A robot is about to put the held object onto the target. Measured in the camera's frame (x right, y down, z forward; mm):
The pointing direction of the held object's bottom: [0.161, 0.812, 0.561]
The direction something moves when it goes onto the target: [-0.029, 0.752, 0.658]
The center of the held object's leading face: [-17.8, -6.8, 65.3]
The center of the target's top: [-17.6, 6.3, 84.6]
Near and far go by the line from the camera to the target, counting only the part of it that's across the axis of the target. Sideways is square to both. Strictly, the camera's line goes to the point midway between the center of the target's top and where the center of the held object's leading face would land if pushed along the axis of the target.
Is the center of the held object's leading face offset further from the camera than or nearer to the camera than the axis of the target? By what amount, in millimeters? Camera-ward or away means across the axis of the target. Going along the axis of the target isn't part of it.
5.4 mm nearer
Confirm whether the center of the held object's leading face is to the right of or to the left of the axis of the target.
left
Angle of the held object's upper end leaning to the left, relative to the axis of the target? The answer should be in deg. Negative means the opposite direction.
9
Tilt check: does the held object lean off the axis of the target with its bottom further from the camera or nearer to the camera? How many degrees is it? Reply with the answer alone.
9 degrees nearer
